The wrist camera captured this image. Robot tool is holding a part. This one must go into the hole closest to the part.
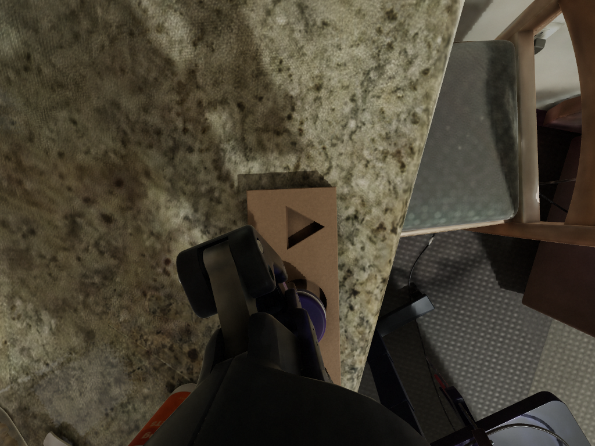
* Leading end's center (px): x=298, y=315
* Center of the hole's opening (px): x=301, y=304
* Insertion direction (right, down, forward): [0.11, -0.04, 0.99]
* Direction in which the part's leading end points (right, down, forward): [0.10, -0.03, 0.99]
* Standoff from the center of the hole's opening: 14.2 mm
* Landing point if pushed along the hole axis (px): x=300, y=307
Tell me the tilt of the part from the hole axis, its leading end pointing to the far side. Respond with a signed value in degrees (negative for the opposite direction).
1
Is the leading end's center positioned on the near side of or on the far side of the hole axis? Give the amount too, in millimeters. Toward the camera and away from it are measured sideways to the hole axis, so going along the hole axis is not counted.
2.9 mm to the far side
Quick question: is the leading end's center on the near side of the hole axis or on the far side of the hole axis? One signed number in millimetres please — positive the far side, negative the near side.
2.9
